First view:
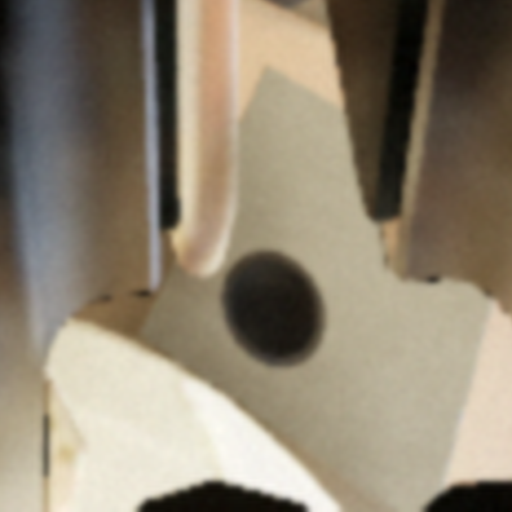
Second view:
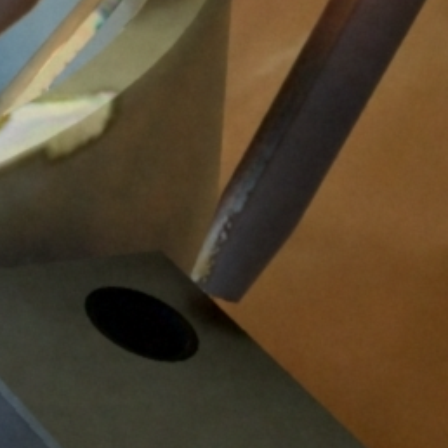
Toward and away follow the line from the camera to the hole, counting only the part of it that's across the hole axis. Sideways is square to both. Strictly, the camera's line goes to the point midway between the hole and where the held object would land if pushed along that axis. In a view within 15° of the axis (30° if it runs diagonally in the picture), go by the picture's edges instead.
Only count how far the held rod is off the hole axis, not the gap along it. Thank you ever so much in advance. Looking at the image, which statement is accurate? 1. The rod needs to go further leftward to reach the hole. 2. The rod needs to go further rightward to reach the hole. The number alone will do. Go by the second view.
1
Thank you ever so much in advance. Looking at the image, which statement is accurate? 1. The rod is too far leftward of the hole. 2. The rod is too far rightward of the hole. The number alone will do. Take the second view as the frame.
2
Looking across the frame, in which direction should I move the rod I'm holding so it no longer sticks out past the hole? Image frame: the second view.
To the left.
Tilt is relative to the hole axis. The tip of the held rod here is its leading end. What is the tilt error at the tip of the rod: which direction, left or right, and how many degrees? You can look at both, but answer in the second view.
Left, 3°
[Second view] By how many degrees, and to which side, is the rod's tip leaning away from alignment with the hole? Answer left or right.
3 degrees, left
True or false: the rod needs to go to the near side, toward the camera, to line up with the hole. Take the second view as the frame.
True
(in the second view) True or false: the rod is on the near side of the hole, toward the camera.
False
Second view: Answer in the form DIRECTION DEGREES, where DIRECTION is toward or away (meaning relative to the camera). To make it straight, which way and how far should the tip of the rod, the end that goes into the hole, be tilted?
away 11
